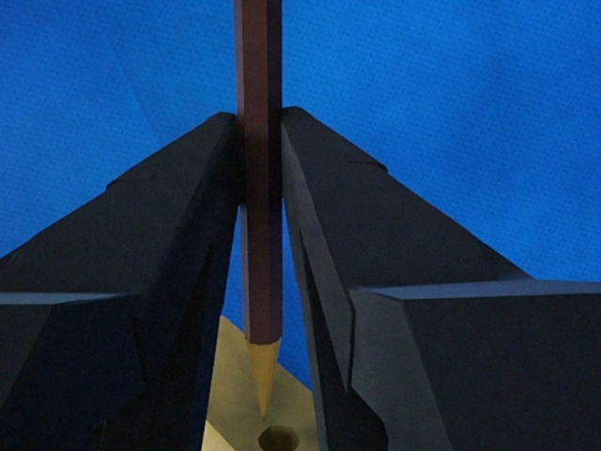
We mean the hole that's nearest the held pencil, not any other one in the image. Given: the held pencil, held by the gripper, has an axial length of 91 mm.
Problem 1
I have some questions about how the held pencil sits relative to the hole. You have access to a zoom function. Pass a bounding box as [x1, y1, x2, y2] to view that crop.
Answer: [200, 271, 380, 451]
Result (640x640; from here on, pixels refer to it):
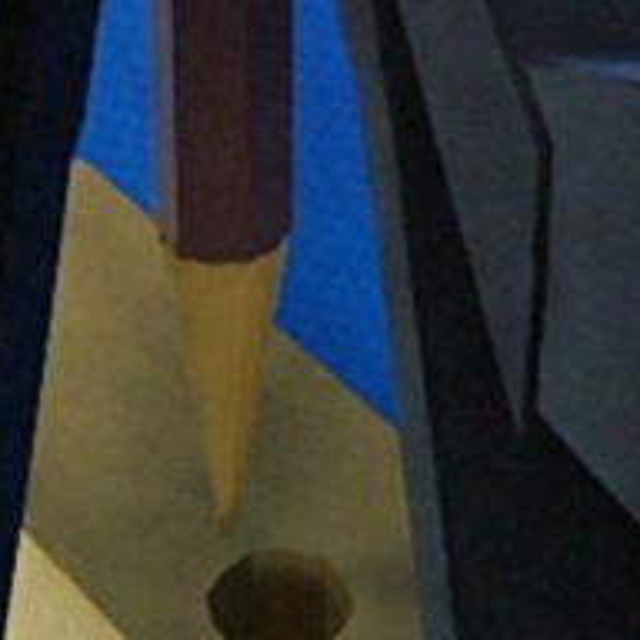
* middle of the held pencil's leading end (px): [227, 535]
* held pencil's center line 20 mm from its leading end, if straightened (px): [220, 247]
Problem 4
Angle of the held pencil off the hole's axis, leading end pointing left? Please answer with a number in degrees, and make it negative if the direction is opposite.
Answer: 0.3
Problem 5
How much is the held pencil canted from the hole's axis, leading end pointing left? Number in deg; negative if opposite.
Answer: 0.3
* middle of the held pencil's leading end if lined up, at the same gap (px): [279, 564]
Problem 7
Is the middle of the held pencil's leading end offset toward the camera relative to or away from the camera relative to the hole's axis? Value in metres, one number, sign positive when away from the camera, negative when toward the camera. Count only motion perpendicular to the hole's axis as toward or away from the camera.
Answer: 0.0022
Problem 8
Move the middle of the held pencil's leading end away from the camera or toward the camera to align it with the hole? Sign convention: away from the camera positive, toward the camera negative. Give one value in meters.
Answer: -0.0022
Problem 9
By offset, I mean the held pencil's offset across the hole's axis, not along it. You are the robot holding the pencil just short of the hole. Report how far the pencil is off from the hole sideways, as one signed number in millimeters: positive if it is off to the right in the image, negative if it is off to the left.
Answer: -2.8 mm
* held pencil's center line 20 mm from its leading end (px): [222, 226]
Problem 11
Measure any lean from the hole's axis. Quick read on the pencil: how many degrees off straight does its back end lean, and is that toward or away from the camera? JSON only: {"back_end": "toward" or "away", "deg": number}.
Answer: {"back_end": "away", "deg": 5.0}
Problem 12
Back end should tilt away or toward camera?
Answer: toward
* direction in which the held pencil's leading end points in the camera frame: [-0.01, 0.90, 0.43]
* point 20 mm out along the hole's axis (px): [277, 319]
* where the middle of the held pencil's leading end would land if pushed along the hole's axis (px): [228, 573]
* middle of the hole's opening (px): [280, 603]
